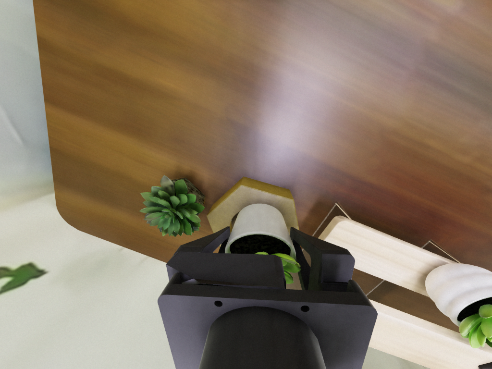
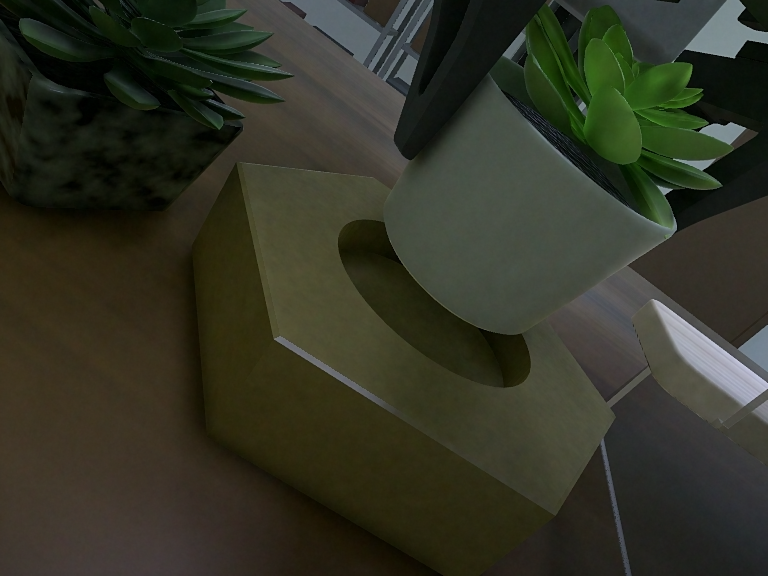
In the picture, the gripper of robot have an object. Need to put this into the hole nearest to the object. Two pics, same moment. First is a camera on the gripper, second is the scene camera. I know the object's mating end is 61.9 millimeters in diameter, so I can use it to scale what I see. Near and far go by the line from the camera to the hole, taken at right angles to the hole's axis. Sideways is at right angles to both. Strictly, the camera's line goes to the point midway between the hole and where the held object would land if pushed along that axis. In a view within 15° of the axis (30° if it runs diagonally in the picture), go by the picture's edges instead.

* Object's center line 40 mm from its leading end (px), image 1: [259, 248]
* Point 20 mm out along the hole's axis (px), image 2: [481, 243]
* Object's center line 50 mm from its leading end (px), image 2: [576, 137]
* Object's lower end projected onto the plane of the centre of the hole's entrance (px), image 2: [448, 273]
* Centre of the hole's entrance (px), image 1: [254, 229]
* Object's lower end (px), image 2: [458, 261]
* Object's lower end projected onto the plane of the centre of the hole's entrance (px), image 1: [259, 219]

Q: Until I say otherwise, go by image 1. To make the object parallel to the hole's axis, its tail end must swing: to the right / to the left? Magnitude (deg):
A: 0 degrees
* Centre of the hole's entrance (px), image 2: [438, 295]
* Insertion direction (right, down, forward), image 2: [-0.55, 0.71, 0.44]
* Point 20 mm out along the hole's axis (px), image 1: [253, 240]

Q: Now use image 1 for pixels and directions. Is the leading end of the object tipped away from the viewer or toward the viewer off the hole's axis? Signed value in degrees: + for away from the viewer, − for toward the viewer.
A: -8

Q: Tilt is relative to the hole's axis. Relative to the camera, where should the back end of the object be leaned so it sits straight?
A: Toward the camera

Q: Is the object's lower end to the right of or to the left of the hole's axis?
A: Right
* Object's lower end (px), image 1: [259, 221]

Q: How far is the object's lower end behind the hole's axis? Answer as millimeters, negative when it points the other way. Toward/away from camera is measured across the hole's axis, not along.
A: -17.6
